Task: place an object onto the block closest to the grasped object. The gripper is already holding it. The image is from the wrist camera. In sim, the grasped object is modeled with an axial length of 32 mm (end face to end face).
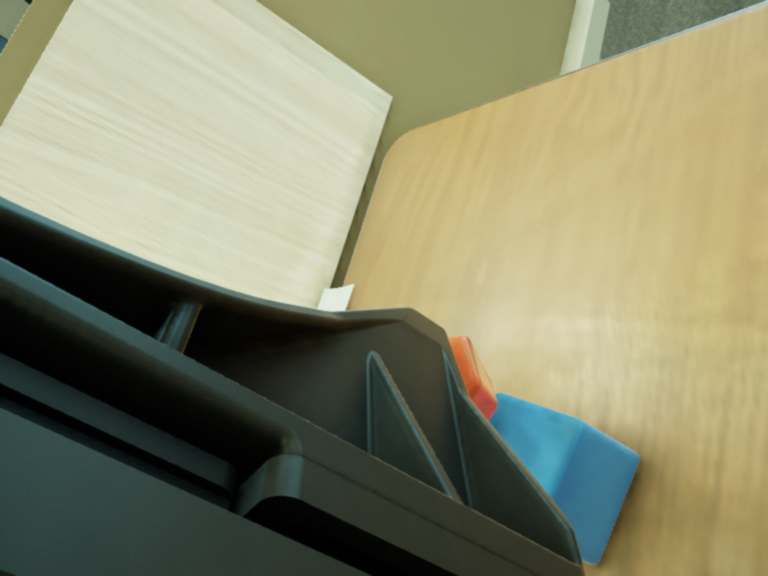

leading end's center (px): [476, 407]
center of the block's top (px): [510, 459]
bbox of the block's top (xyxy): [447, 387, 581, 545]
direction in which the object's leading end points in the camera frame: [0.75, 0.43, 0.51]
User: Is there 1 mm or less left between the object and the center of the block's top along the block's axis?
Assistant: no
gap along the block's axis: 0.0058 m
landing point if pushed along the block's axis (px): [489, 414]
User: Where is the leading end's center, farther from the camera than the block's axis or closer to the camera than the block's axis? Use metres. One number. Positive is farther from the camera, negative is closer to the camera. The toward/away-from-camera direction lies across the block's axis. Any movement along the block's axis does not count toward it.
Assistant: 0.0122
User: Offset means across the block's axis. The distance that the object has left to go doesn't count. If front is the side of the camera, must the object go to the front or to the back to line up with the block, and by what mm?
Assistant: To the front, 12.2 mm.
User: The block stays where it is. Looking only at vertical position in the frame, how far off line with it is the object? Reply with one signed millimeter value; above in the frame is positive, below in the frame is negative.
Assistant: +7.9 mm
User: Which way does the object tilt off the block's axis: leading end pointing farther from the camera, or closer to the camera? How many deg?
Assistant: closer, 5 degrees
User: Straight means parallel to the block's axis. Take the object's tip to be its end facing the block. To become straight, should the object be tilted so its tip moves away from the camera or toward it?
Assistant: It should be tilted so its tip moves away from the camera.
